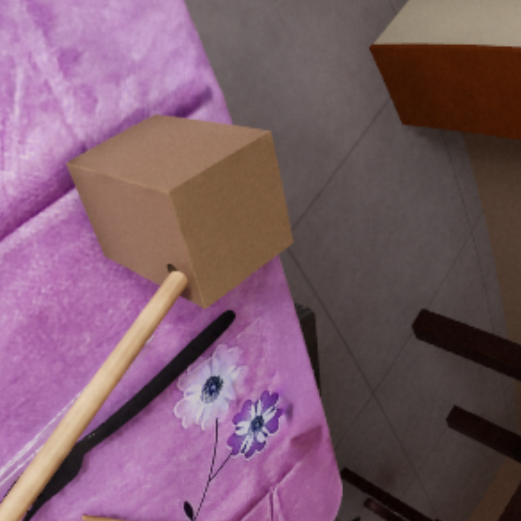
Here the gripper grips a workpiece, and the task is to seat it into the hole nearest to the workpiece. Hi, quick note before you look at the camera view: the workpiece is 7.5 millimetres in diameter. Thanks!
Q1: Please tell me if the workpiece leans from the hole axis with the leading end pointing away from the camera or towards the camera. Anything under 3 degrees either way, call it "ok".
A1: Away
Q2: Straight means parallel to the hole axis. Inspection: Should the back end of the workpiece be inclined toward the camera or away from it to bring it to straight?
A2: The back end should be inclined 16° away from the camera.
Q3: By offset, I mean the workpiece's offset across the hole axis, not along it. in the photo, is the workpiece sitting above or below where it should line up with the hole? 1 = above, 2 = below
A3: 2
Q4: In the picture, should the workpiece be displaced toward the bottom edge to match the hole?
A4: No
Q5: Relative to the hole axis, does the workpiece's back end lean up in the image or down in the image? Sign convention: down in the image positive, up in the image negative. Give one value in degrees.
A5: 14
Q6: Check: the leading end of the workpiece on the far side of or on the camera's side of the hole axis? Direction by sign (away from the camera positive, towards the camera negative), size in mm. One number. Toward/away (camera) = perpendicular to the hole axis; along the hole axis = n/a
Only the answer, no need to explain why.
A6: -4.3
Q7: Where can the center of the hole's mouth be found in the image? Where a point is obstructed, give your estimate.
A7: (174, 272)
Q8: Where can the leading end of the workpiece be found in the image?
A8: (179, 278)
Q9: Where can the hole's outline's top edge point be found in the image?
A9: (167, 264)
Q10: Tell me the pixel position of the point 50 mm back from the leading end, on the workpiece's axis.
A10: (110, 373)
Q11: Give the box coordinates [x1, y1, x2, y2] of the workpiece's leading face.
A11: [170, 270, 188, 285]
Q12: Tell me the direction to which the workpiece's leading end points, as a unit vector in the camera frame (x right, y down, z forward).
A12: [0.50, -0.69, 0.52]
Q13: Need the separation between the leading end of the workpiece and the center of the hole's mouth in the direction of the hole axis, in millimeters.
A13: 1.2 mm
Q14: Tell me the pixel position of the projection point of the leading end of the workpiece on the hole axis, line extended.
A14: (171, 274)
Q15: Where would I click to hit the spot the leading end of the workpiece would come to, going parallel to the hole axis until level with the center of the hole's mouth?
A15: (182, 276)
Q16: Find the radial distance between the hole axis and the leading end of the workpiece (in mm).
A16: 5.1 mm
